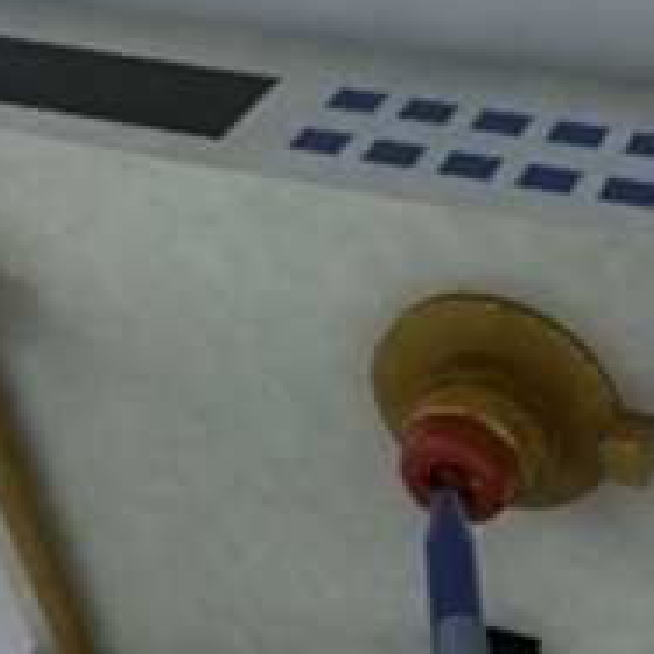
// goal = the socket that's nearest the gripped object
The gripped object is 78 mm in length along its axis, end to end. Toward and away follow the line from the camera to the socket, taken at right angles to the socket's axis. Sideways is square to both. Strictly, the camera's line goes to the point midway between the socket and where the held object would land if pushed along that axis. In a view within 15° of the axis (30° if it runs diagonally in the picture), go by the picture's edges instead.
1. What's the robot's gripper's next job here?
Swing the gripped object's back end 23 degrees to the left and 12 degrees further from the camera, pivoting on its leading end. Then push it straight in.
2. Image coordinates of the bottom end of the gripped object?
(445,494)
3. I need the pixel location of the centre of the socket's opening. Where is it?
(448,487)
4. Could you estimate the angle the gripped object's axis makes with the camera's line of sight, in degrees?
43 degrees
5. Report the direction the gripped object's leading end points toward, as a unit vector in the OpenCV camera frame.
[-0.09, -0.67, 0.73]
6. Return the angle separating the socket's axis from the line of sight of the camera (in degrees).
49 degrees
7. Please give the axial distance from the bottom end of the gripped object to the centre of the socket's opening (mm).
2.0 mm
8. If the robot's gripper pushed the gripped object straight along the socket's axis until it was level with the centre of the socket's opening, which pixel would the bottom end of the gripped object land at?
(449,486)
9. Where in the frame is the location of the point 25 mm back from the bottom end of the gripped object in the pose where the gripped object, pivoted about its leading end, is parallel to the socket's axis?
(379,611)
